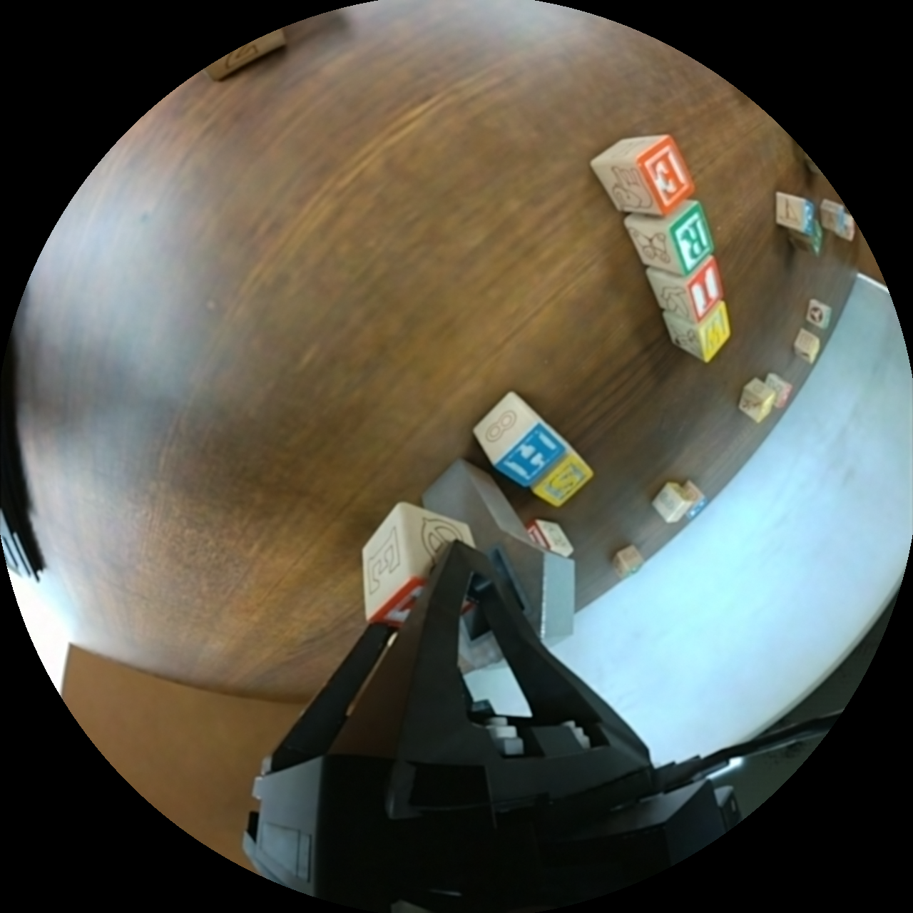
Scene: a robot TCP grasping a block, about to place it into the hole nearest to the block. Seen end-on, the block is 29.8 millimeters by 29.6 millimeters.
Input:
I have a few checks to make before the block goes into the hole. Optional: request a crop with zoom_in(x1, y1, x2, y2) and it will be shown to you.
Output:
zoom_in(340, 450, 610, 720)
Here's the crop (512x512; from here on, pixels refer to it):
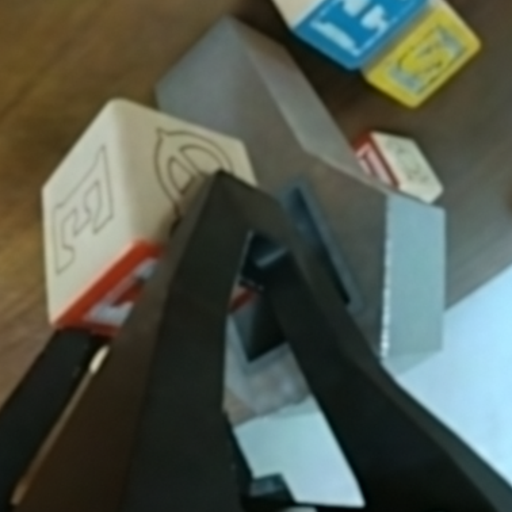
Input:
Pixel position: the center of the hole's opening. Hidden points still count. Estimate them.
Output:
(273, 276)
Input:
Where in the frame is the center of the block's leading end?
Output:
(218, 244)
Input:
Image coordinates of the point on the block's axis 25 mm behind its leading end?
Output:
(103, 218)
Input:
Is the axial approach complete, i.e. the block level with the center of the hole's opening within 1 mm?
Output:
no
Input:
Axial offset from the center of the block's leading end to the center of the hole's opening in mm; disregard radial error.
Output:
24.2 mm
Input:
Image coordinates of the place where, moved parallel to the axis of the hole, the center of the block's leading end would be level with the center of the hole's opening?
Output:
(294, 258)
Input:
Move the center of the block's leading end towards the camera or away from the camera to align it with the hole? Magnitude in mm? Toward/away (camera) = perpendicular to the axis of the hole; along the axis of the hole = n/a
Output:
away, 5.1 mm
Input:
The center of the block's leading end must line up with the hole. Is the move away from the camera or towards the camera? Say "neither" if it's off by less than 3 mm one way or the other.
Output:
away
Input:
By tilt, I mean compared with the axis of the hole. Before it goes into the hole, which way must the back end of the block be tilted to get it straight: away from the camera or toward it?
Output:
The back end must be tilted 8° toward the camera.
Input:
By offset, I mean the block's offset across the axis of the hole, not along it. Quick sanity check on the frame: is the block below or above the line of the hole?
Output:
Above
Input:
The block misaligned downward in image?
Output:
No
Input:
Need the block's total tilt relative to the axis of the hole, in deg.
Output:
8 degrees
